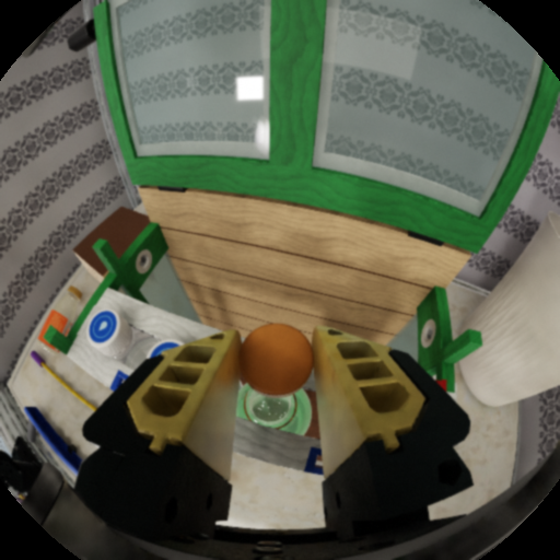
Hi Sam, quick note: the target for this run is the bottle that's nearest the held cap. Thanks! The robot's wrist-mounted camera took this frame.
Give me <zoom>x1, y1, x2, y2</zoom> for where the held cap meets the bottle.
<zoom>210, 310, 350, 450</zoom>
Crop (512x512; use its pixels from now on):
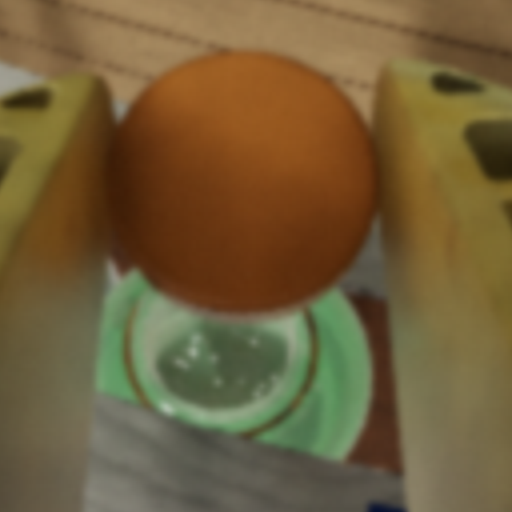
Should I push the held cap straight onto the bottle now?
Not yet. Tilt the held cap's upper end 6 degrees up in the image, pivoting on its lower end. Shift the held cap 3.1 mm left and 13.0 mm down in the image. Then guide it straight on.
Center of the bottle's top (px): (218, 336)
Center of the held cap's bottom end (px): (243, 198)
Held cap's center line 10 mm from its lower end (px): (242, 180)
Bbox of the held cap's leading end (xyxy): [116, 80, 369, 324]
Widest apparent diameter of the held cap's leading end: 254 px
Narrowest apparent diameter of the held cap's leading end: 242 px
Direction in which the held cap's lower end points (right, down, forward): [0.00, 0.53, 0.85]
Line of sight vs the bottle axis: 8 degrees
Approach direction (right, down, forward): [-0.02, 0.61, 0.79]
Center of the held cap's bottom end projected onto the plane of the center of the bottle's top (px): (241, 250)
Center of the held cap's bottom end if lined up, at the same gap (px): (215, 304)
